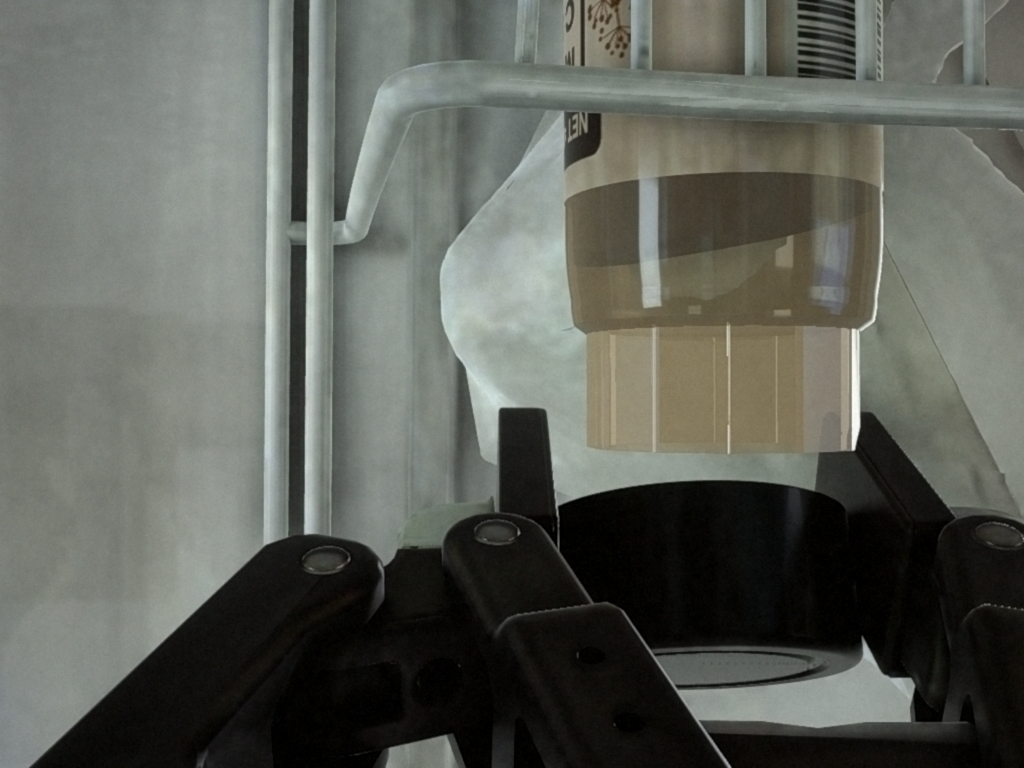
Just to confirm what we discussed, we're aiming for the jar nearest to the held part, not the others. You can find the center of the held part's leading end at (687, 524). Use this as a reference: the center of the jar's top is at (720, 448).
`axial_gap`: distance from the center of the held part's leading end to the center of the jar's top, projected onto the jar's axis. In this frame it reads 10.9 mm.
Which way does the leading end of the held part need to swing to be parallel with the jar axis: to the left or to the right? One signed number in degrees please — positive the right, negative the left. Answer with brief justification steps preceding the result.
Leading end at (687, 524)
20 mm back along its center line: (697, 667)
If it were straight, that would be at (686, 665)
The difference has a component of 11.3 px to the right
At about 7.26 px/mm, that's 11.3 / 7.26 = 1.6 mm
Its back end leans asin(1.6 / 20) = 5° that way, so its leading end points to the left
Answer: 5
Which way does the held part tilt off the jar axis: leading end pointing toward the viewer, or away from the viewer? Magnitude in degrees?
away, 21°
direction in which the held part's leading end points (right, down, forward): [-0.01, -0.93, 0.37]
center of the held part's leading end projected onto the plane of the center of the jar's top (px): (688, 448)
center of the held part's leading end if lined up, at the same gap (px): (719, 525)
